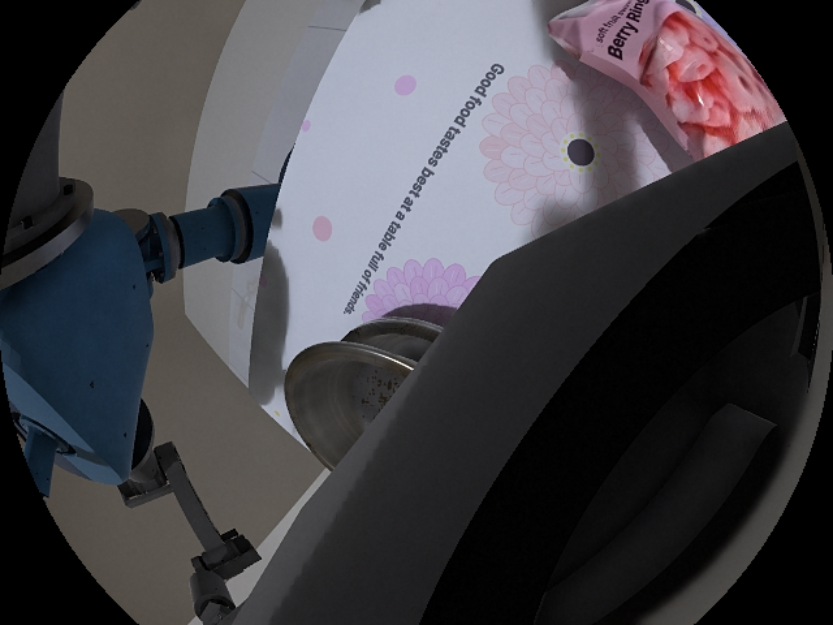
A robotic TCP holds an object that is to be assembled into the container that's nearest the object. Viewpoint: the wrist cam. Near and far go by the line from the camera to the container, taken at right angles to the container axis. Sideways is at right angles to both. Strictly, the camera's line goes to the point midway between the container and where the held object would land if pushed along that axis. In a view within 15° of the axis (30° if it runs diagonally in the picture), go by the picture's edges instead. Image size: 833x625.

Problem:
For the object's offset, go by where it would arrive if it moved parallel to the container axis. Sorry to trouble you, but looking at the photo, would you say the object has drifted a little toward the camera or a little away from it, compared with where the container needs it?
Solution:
toward
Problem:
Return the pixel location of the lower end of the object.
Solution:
(404, 408)
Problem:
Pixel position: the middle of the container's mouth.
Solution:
(411, 412)
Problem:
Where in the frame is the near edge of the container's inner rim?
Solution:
(451, 351)
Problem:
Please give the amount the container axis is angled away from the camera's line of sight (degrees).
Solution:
49 degrees
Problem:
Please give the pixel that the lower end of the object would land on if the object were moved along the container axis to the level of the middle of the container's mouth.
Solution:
(407, 404)
